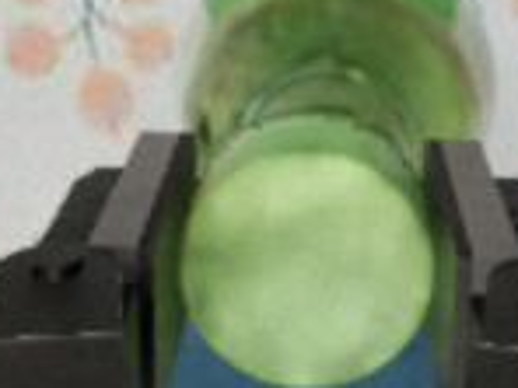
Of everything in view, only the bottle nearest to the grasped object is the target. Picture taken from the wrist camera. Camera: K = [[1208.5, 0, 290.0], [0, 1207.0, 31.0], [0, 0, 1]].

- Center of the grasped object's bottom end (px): (309, 221)
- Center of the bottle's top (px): (325, 189)
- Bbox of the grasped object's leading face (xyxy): [192, 108, 427, 330]
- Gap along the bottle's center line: 19.4 mm
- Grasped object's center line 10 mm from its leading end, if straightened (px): (306, 251)
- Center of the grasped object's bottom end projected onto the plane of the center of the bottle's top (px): (314, 174)
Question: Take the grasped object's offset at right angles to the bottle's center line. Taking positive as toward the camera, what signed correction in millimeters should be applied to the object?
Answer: -2.2 mm
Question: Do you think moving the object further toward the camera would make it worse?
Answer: Yes
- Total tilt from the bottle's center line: 0.8°
